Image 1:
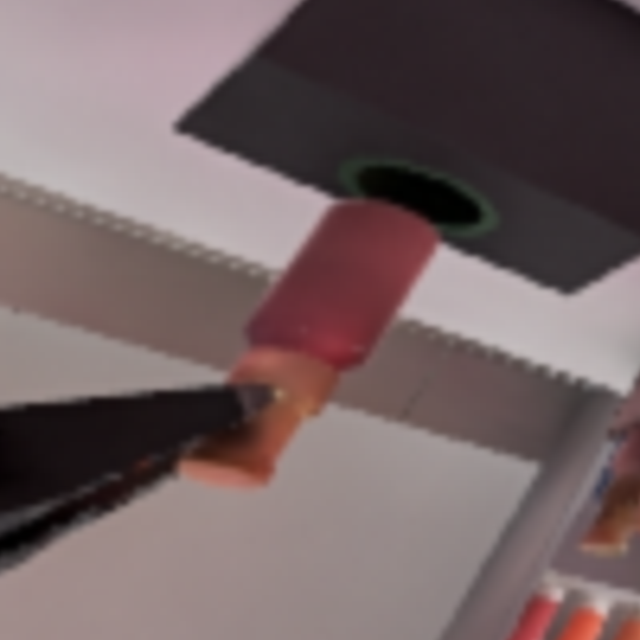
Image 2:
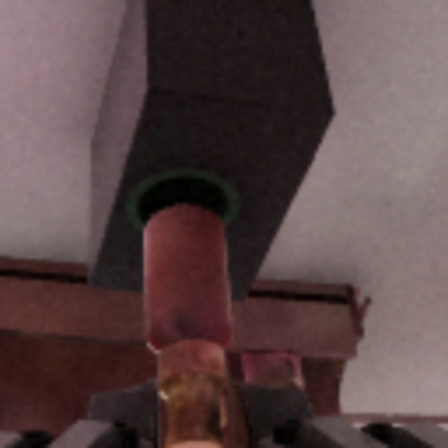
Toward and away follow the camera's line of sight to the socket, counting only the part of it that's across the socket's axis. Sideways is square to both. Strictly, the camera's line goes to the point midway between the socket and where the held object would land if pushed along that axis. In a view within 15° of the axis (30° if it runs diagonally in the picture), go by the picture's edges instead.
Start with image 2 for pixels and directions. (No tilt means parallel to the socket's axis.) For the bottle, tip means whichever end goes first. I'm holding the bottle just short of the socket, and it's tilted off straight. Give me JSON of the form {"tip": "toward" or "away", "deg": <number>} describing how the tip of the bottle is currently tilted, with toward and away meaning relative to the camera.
{"tip": "toward", "deg": 2.6}
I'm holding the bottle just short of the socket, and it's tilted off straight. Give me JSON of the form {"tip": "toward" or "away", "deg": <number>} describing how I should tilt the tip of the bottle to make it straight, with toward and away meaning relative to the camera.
{"tip": "away", "deg": 2.6}
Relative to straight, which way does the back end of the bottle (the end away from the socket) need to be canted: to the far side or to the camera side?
Camera side
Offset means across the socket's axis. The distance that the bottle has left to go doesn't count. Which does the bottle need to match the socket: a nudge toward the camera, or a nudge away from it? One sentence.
It needs a nudge away from the camera.
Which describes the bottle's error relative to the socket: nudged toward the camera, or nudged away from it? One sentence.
It's nudged toward the camera.
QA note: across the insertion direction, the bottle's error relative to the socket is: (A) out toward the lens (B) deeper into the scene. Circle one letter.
A
